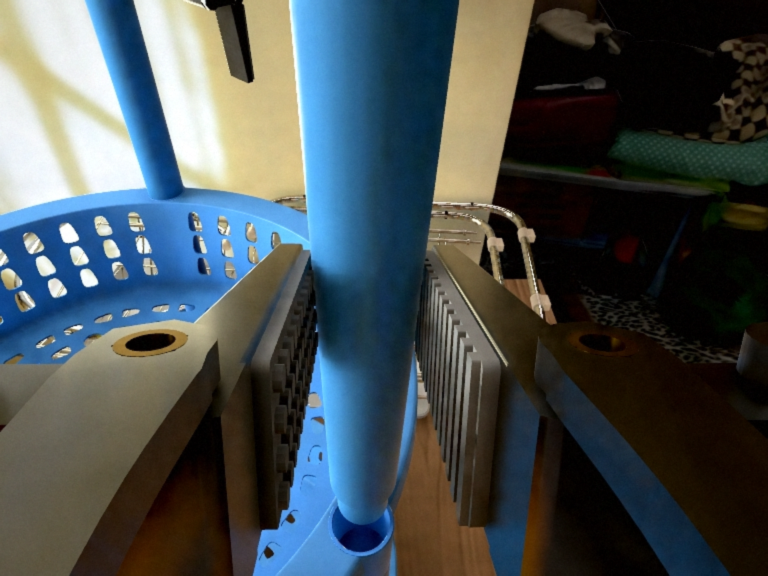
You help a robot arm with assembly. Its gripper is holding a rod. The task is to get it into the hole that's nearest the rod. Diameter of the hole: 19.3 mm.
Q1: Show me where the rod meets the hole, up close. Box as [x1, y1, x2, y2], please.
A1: [210, 346, 440, 576]
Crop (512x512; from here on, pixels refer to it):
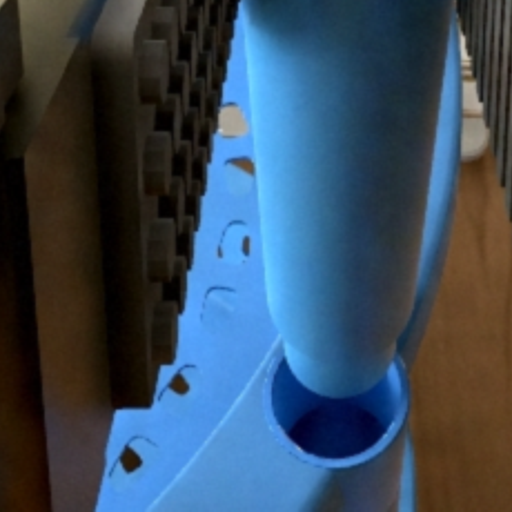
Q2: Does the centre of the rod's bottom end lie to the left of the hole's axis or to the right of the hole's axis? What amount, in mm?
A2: Right, 0.7 mm
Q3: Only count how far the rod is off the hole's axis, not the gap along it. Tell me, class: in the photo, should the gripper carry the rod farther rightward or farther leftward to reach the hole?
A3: It should carry it farther leftward.
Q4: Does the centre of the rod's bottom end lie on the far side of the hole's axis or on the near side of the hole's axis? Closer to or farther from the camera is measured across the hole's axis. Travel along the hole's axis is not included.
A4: Far side
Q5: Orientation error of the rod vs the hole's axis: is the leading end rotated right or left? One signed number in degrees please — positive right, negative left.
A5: -1
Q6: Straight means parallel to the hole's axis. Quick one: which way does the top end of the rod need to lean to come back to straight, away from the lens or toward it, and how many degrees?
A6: Away from the lens, 3°
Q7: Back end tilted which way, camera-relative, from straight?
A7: Toward the camera.
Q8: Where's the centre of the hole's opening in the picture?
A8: (336, 391)
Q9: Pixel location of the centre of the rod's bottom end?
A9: (340, 342)
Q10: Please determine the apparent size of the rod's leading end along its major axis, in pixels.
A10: 112 px
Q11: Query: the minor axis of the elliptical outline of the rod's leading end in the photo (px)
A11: 110 px
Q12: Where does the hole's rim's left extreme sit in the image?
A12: (272, 394)
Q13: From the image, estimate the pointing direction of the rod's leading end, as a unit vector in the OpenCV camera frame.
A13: [-0.04, 0.70, 0.72]
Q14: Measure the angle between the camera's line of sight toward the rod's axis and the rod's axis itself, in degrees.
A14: 22°
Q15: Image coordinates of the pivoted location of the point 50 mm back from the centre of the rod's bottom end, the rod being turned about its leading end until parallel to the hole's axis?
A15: (338, 157)
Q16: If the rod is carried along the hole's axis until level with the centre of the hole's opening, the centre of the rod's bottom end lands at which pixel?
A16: (340, 355)
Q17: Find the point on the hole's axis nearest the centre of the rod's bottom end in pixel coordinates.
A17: (336, 379)
